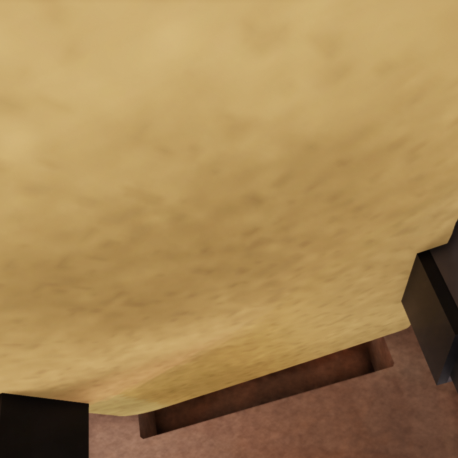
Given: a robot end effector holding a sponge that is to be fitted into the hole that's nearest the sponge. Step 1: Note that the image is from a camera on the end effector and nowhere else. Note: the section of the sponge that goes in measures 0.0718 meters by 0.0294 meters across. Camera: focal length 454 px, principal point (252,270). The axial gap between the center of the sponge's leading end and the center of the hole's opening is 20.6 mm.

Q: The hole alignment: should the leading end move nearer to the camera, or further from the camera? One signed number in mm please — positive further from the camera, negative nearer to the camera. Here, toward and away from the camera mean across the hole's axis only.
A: -0.1
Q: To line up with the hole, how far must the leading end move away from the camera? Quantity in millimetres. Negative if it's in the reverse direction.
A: -0.1
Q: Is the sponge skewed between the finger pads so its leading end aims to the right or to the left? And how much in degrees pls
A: 0°
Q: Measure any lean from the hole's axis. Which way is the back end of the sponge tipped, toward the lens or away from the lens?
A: Toward the lens
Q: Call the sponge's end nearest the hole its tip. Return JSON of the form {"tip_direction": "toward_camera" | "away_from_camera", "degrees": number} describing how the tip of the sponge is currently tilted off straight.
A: {"tip_direction": "away_from_camera", "degrees": 11}
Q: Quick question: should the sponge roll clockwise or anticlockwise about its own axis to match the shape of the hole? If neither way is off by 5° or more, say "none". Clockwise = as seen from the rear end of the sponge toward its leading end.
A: none
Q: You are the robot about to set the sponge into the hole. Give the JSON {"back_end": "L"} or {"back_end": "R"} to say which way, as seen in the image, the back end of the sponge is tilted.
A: {"back_end": "L"}
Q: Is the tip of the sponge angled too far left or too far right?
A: Too far right
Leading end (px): (255,317)
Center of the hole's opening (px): (258,349)
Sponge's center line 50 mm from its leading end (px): (189,235)
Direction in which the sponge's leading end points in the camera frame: [0.20, 0.34, 0.92]
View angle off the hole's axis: 23°
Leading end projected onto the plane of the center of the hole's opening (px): (259,349)
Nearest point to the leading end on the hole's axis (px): (254,317)
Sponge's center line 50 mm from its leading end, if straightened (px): (236,174)
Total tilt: 15°
